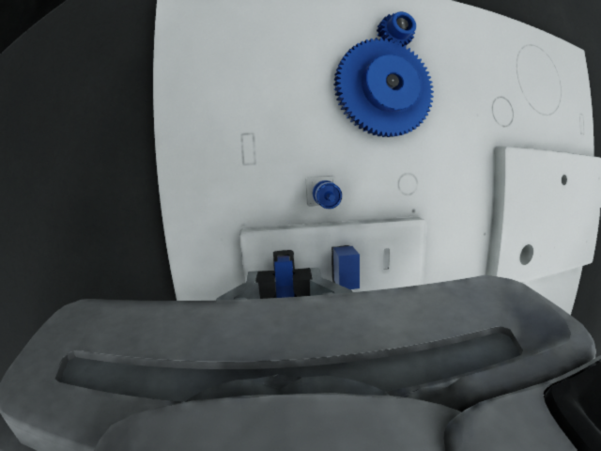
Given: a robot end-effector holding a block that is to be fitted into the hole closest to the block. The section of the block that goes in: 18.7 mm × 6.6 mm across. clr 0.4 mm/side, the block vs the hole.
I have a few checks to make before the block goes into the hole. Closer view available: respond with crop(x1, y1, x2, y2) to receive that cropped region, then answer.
crop(220, 220, 320, 320)
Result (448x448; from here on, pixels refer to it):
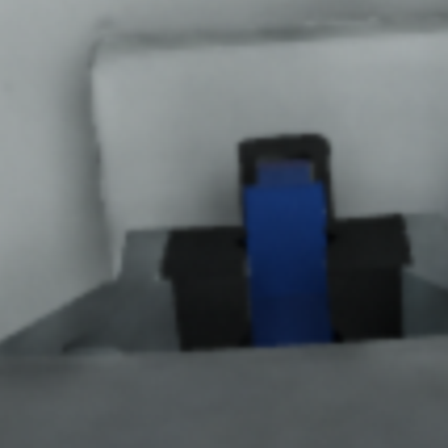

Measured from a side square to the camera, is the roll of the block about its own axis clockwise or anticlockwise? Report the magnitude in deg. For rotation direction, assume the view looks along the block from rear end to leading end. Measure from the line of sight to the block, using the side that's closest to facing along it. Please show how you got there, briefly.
Across its leading end, its midline runs from [263, 226] to [313, 223]
Square to the camera, that would run from [263, 225] to [313, 224]
So it's rolled about 2° anticlockwise
So: anticlockwise, 2 degrees

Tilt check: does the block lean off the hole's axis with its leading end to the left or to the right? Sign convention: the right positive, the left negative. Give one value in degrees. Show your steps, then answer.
Leading end at [288, 225]
20 mm back along its center line: [291, 302]
If it were straight, that would be at [292, 285]
The difference has a component of 2.6 px to the left
At about 8.49 px/mm, that's 2.6 / 8.49 = 0.3 mm
Its rear end leans asin(0.3 / 20) = 1° that way, so its leading end points to the right
So: 1

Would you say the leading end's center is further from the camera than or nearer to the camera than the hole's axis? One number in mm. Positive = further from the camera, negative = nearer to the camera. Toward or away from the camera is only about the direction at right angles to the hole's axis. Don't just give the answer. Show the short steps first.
Leading end at [288, 225], hole at [288, 222]
Gap along the axis ≈ 5.5 mm
Pushed straight in, it lands at [287, 210]
Its miss has a component of 11.3 px nearer to the camera
Scale that way ≈ 6.9 px/mm
Offset = 11.3 / 6.9 = 1.6 mm
So: -1.6

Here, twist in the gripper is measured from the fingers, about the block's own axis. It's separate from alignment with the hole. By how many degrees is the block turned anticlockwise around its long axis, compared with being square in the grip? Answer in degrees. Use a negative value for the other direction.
0

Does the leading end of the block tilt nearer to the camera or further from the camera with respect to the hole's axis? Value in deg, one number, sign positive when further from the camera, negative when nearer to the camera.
-7

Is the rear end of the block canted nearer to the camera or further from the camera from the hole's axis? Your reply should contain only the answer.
further
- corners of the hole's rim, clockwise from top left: [255, 155], [311, 152], [320, 285], [266, 289]
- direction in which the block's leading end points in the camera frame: [-0.06, -0.32, 0.94]
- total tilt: 7 degrees
